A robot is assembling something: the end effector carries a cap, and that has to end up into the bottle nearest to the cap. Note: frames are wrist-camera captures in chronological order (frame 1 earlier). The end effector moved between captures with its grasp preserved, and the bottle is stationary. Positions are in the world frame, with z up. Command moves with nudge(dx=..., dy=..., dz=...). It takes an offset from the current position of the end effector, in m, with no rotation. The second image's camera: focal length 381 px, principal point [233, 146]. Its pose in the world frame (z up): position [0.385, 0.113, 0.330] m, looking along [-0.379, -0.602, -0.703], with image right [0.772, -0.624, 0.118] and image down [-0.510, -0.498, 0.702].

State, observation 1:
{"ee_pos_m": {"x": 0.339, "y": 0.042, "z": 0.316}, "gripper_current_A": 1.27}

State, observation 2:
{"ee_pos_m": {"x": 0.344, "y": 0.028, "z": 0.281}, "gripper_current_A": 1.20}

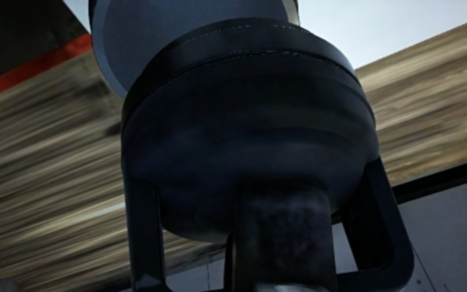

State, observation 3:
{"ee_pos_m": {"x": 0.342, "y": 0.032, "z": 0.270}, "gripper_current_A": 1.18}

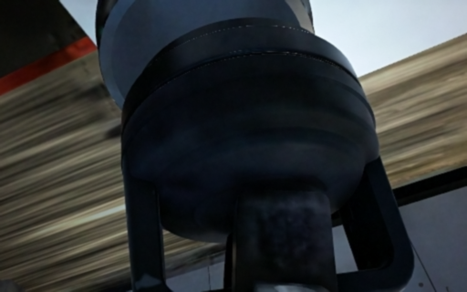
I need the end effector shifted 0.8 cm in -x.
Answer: nudge(dx=-0.008, dy=0.000, dz=0.000)
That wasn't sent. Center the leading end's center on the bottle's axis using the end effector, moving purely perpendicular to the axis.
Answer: nudge(dx=-0.004, dy=0.008, dz=0.000)
